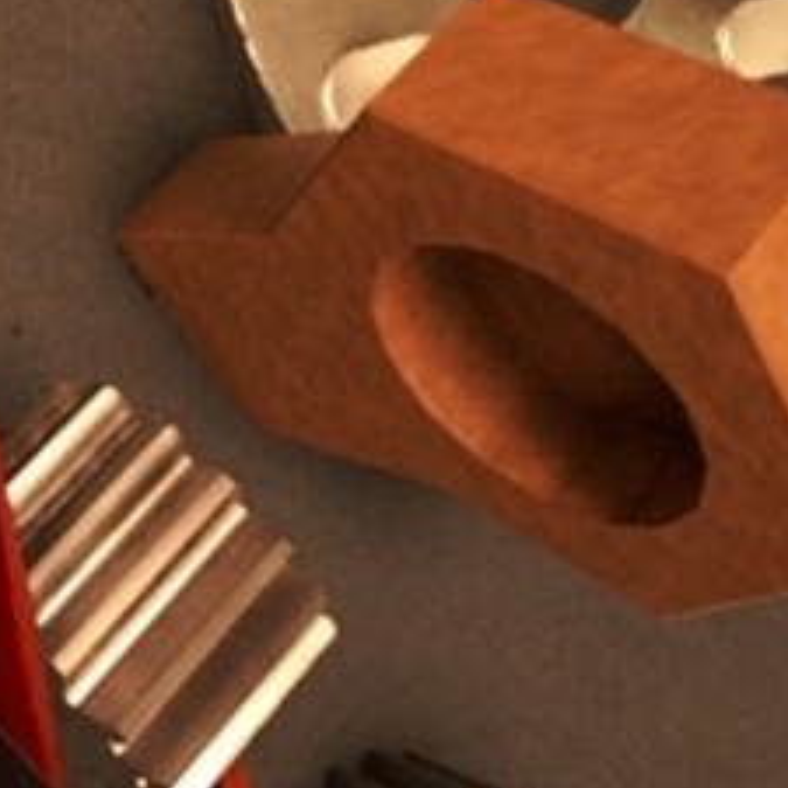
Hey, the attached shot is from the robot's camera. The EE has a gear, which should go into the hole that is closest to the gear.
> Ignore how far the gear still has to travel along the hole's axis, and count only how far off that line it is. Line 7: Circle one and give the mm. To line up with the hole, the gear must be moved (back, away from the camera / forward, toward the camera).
Forward, toward the camera, 9 mm

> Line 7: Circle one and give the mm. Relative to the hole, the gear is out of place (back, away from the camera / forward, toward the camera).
Back, away from the camera, 9 mm

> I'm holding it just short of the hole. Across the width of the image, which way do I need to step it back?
To the right.

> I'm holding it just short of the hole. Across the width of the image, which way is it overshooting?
To the left.

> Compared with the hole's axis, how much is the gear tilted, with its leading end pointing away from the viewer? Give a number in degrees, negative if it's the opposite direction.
0

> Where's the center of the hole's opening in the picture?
(527, 390)

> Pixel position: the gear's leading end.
(184, 512)

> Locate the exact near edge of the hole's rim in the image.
(607, 318)

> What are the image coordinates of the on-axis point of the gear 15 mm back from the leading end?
(94, 612)

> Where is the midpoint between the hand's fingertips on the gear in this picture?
(74, 587)

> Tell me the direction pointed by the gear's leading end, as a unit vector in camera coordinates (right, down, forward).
[0.65, -0.66, 0.37]

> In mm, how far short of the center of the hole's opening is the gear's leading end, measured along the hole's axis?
35 mm

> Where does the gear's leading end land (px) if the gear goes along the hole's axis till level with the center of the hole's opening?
(371, 307)

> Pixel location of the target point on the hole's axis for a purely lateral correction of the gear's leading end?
(340, 618)
